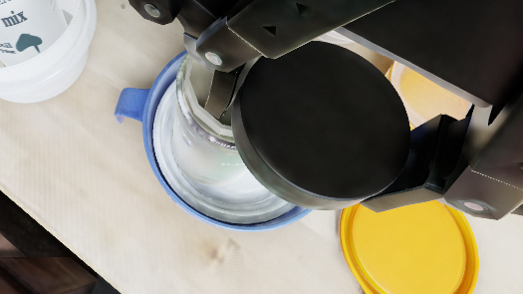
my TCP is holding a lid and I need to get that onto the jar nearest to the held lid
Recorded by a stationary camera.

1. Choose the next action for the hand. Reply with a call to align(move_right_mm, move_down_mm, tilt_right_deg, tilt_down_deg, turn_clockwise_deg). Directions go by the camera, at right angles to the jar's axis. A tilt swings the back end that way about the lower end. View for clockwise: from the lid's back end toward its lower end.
align(-16.2, -23.0, -3, 5, 0)
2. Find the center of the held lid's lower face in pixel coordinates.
[310, 127]
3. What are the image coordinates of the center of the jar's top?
[246, 75]
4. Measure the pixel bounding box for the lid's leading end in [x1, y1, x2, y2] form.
[231, 59, 389, 210]
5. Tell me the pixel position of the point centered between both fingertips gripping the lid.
[296, 136]
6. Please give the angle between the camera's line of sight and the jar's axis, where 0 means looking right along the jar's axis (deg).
27
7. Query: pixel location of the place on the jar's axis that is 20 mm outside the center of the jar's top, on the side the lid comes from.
[258, 49]
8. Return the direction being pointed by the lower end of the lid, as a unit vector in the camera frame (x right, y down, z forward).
[-0.09, 0.47, 0.88]
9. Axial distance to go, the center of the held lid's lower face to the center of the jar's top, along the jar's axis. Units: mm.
12.4 mm
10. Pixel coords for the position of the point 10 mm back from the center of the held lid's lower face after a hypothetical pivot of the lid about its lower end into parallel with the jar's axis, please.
[321, 117]
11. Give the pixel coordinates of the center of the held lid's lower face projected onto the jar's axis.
[253, 60]
